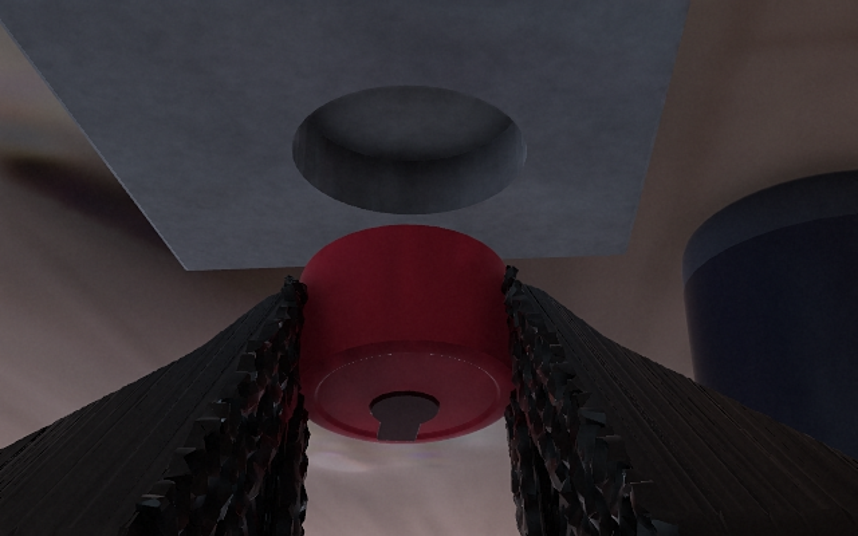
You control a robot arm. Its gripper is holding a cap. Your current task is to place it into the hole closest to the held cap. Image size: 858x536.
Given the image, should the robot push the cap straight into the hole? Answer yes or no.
No. Swing the cap's tail end 9.5° farther from the camera, pivoting on its leading end. Then slide it straight in.
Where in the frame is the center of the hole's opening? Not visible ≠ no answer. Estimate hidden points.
[409, 157]
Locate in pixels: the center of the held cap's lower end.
[405, 287]
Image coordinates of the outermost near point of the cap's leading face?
[405, 222]
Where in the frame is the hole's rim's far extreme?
[408, 214]
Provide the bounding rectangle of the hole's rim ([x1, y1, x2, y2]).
[292, 85, 526, 214]
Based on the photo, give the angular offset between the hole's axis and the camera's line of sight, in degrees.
57.1°
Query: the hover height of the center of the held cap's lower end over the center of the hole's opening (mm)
23.1 mm
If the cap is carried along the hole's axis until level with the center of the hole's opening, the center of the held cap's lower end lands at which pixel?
[406, 158]
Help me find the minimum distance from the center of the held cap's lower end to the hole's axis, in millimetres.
0.6 mm
